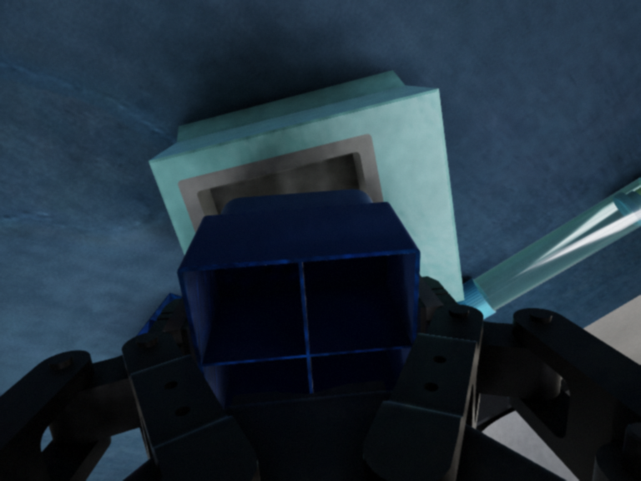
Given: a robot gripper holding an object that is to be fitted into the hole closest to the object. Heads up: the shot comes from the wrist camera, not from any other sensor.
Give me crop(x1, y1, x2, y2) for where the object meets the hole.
crop(110, 0, 460, 350)
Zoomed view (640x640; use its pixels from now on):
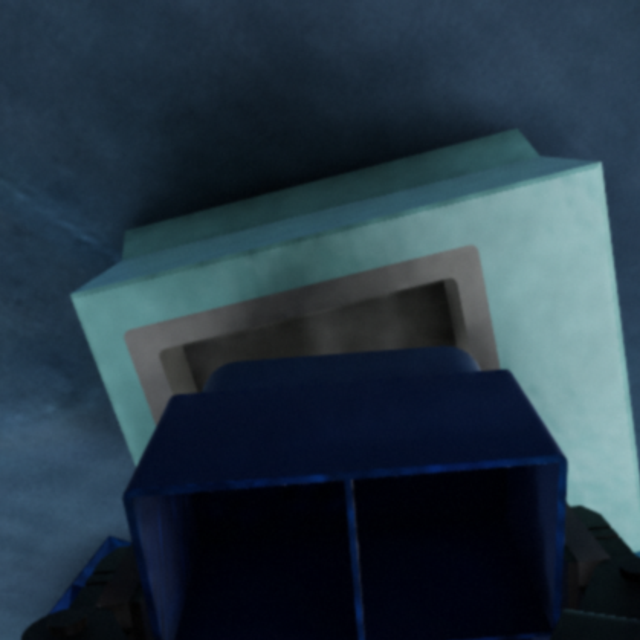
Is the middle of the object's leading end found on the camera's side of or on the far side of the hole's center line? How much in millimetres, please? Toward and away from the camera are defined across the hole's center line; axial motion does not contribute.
5.1 mm to the far side
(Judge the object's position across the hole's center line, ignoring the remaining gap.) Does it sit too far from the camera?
Yes.
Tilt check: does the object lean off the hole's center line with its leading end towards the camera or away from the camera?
Towards
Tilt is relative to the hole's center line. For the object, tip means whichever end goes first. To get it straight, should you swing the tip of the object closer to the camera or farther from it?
farther
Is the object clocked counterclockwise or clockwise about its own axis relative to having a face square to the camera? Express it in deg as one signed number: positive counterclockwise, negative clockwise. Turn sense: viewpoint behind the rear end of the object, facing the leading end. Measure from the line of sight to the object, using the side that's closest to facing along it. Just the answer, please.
+1
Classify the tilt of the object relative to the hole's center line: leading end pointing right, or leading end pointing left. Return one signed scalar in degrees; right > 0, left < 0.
+1
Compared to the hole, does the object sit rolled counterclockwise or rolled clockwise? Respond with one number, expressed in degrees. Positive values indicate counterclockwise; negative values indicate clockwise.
-10
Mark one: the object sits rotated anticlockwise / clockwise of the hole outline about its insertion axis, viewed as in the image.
clockwise
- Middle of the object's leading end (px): [350, 479]
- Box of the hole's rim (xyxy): [157, 276, 507, 604]
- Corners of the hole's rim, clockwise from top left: [157, 350], [455, 276], [507, 540], [246, 604]
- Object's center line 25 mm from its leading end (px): [354, 537]
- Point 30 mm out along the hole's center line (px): [349, 509]
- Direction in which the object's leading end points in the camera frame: [-0.07, -0.41, 0.91]
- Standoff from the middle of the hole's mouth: 4.3 mm
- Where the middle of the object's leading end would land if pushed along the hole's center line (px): [350, 471]
